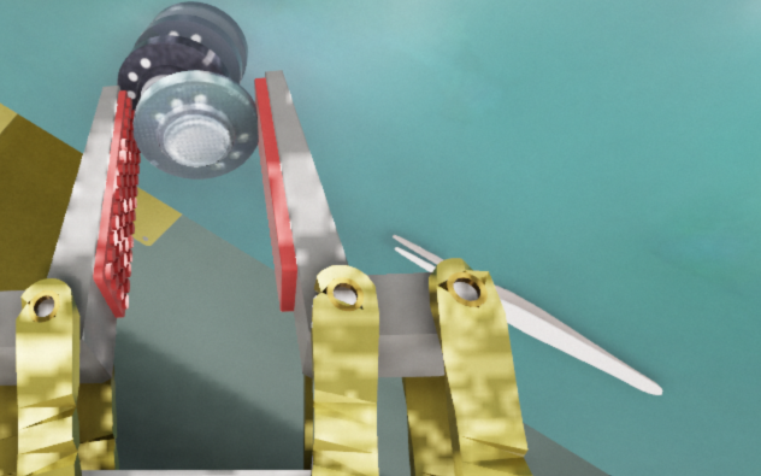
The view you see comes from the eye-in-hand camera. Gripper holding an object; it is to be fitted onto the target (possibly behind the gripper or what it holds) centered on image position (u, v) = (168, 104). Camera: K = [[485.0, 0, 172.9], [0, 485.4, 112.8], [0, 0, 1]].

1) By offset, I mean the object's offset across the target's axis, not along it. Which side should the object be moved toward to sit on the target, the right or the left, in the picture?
left
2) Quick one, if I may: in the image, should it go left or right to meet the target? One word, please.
left
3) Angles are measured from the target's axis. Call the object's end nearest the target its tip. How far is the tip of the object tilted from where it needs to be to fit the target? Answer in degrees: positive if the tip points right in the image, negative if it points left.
-11°
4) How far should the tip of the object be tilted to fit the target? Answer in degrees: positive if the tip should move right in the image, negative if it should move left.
+11°
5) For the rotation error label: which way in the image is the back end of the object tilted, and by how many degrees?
Right, 11°
